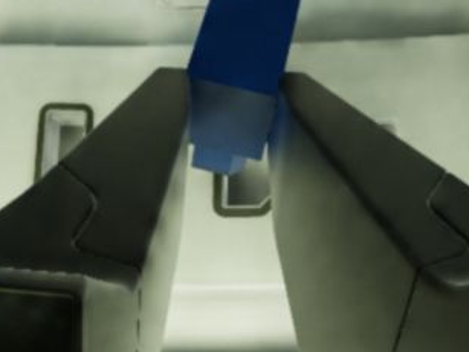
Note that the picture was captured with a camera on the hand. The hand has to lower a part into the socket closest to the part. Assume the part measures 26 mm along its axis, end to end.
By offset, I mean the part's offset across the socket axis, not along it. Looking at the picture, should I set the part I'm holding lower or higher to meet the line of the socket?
higher

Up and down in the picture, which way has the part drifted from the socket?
Down

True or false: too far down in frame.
True

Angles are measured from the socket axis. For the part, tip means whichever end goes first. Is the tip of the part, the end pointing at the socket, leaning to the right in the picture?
No

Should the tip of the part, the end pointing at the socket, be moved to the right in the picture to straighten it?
Yes

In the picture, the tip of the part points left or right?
left

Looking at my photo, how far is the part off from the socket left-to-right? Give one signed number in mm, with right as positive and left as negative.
-3 mm

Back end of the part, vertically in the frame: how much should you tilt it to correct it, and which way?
18°, down

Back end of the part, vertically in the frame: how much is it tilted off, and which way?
18°, up

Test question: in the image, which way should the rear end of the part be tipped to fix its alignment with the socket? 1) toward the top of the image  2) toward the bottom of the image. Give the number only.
2
